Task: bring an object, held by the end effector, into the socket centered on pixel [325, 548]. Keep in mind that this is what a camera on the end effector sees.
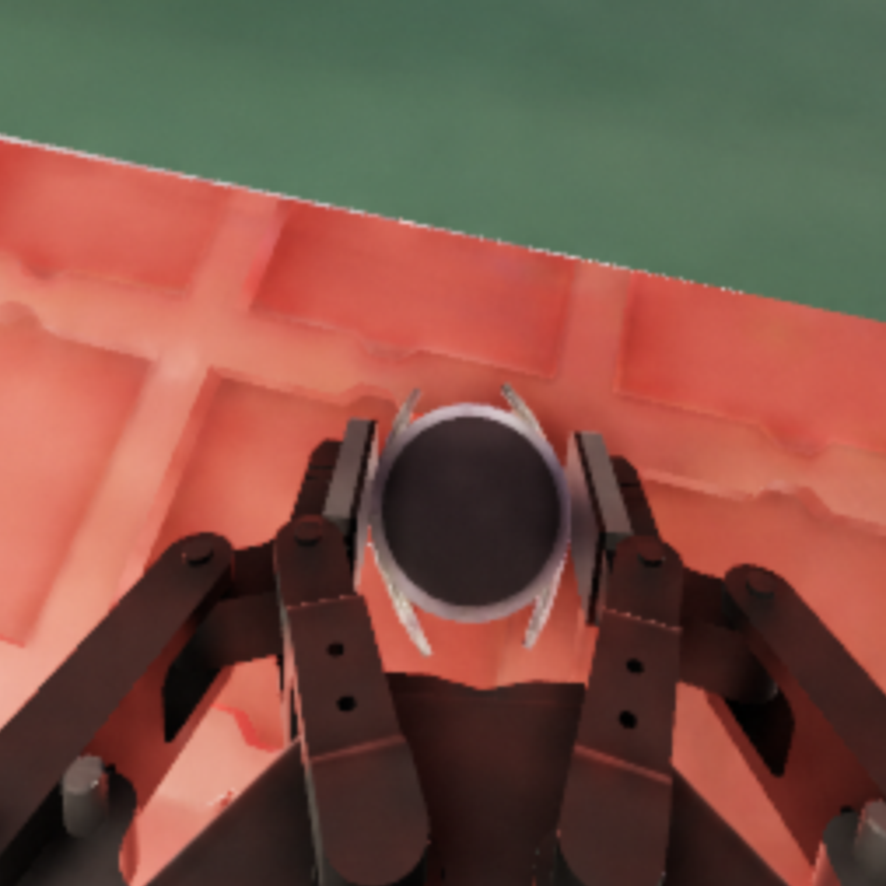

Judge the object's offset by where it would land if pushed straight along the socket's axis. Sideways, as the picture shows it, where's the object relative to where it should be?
Too far right
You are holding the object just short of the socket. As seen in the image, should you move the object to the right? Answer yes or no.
No
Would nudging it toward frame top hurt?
Yes
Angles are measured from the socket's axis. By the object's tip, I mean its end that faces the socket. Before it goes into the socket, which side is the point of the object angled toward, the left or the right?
It's angled toward the left.
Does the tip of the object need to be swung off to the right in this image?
Yes.
